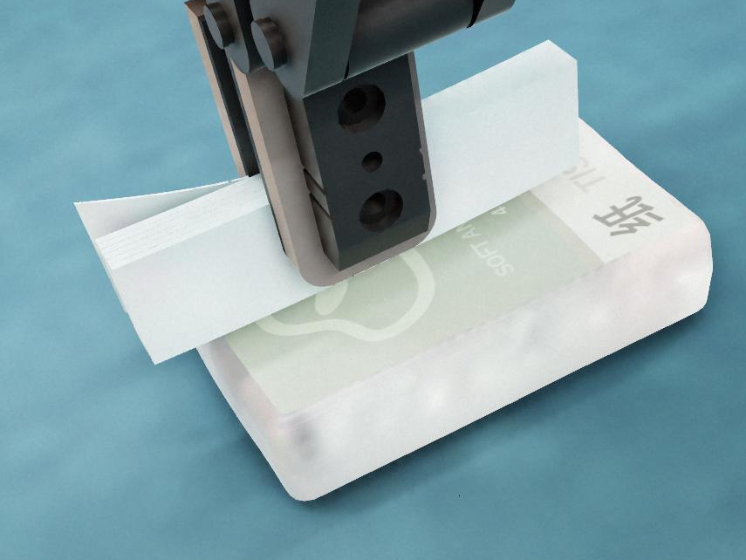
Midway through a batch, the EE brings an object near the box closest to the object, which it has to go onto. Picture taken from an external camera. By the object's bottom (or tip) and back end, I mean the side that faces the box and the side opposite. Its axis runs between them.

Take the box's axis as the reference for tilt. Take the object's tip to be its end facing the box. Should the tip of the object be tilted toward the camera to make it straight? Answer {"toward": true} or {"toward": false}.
{"toward": true}
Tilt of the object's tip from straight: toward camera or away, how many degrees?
Away, 1.8°
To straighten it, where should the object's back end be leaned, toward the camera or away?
It should be leaned away from the camera.
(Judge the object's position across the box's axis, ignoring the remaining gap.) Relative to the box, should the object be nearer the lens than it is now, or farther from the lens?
Farther
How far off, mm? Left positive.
10 mm
